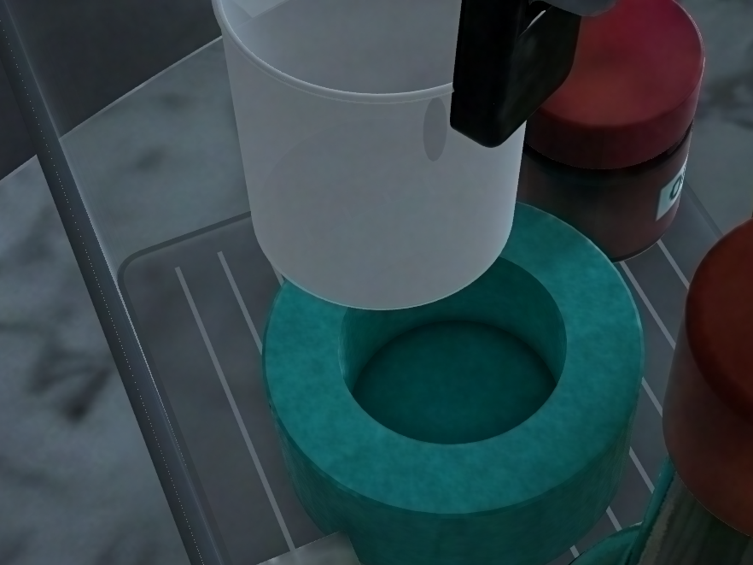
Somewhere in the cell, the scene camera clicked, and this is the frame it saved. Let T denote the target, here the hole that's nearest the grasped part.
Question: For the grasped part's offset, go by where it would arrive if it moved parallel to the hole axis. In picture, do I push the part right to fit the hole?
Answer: Yes
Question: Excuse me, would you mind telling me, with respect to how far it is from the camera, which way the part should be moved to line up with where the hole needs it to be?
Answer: Farther from the camera
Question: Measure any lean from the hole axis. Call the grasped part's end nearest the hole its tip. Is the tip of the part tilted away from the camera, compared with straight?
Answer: No
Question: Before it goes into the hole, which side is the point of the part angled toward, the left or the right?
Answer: It's angled toward the left.
